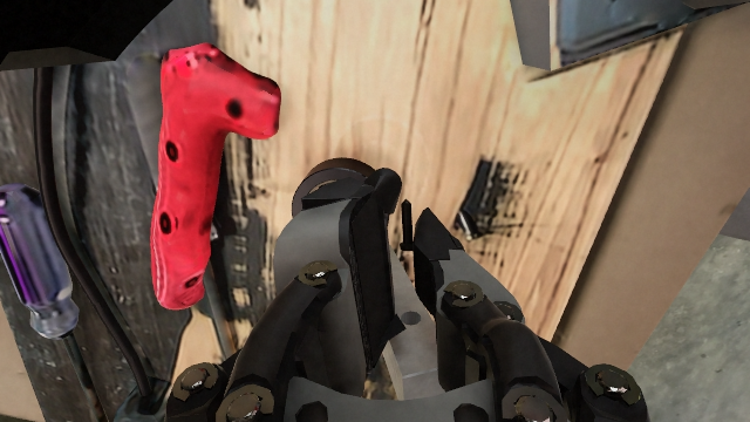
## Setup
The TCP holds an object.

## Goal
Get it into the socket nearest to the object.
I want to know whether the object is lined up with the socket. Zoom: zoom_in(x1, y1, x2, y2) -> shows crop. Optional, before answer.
zoom_in(310, 160, 510, 360)
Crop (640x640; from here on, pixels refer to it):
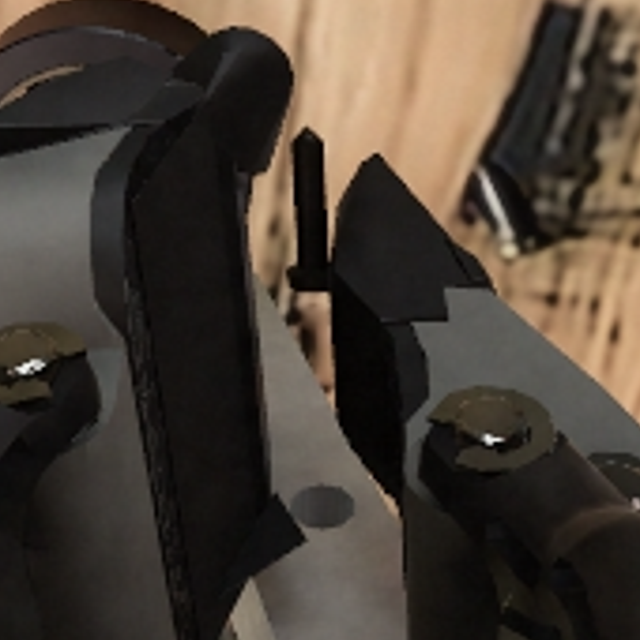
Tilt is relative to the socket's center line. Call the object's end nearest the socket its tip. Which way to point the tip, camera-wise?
Away from the camera.
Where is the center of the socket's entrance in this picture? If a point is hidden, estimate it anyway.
(322, 506)
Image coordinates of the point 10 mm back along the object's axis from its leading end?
(310, 202)
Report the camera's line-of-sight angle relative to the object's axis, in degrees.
70
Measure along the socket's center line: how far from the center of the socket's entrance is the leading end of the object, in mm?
32.0 mm
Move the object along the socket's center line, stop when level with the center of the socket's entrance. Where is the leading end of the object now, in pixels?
(327, 506)
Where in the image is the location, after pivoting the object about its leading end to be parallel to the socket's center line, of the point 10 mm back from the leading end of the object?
(310, 208)
